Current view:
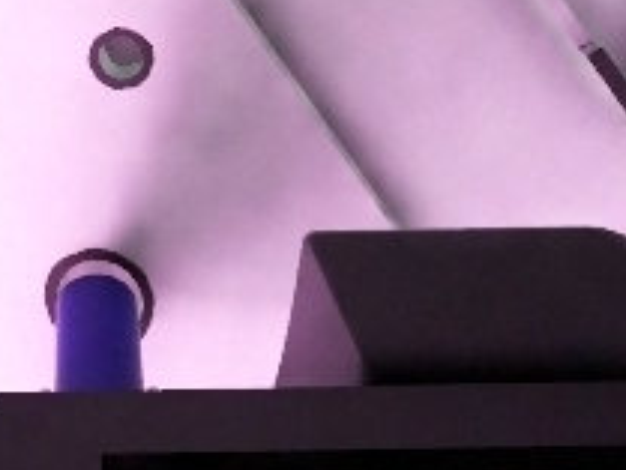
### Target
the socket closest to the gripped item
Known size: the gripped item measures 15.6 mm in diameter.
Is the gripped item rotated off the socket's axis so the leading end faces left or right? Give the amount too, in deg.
11 degrees left

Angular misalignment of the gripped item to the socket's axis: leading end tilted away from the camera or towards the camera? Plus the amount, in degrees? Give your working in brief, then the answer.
If it were straight, the gripped item would be seen about 33° from end-on
It's seen about 45° from end-on
Its rear end leans 45 - 33 = 12° away from the camera, so its leading end points towards the camera
=> 12 degrees towards

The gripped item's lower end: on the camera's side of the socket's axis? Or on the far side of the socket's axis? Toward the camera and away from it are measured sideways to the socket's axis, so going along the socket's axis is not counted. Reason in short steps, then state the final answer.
Leading end at [96, 304], socket at [99, 301]
Gap along the axis ≈ 4.1 mm
Pushed straight in, it lands at [99, 292]
Its miss has a component of 8.7 px towards the camera
Scale that way ≈ 4.69 px/mm
Offset = 8.7 / 4.69 = 1.9 mm
=> camera's side

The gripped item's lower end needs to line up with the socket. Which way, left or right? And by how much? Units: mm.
0.5 mm right

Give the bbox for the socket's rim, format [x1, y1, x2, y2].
[57, 260, 142, 342]

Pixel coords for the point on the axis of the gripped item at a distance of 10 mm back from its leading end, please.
[97, 347]

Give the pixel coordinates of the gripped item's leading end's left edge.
[56, 299]

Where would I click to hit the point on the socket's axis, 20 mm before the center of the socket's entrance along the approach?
[85, 367]

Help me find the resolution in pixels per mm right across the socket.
5.1

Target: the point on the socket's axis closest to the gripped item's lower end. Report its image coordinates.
[97, 313]

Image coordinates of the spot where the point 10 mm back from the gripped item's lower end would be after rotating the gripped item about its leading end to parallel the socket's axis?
[89, 336]
